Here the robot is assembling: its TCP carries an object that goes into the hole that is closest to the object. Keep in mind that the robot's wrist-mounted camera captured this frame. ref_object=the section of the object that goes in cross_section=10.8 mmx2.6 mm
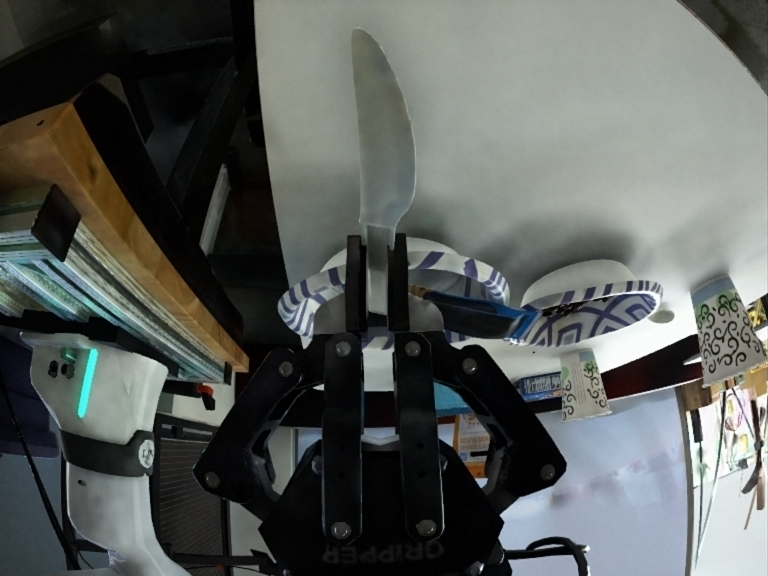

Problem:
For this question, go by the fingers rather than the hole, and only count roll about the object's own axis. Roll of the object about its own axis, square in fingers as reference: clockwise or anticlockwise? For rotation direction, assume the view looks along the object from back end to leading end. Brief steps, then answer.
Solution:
Across its leading end, its midline runs from [369, 310] to [388, 313]
Square in the fingers, that would run from [368, 311] to [388, 311]
So it's rolled about 12° clockwise
=> Clockwise

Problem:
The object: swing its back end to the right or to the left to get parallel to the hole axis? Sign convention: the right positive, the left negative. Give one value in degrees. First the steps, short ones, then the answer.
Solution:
Leading end at [378, 311]
50 mm back along its center line: [378, 261]
If it were straight, that would be at [377, 265]
The difference has a component of 1.2 px to the right
At about 2.51 px/mm, that's 1.2 / 2.51 = 0.5 mm
Its back end leans asin(0.5 / 50) = 1° that way, so its leading end points to the left
=> -1

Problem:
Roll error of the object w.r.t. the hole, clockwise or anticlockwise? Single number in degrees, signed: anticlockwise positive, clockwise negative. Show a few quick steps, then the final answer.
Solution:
Across its leading end, its midline runs from [369, 310] to [388, 313]
Matched to the hole, that would run from [368, 311] to [388, 311]
So it's rolled about 12° clockwise
=> -12

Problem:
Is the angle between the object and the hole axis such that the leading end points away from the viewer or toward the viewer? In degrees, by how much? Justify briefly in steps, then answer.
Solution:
If it were straight, the object would be seen about 22° from end-on
It's seen about 24° from end-on
Its back end leans 24 - 22 = 2° away from the viewer, so its leading end points toward the viewer
=> 2° toward
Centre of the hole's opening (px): [378, 313]
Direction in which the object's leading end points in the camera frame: [-0.01, 0.46, 0.89]
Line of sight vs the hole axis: 21°
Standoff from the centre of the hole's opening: 5.9 mm
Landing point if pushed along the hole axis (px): [378, 315]
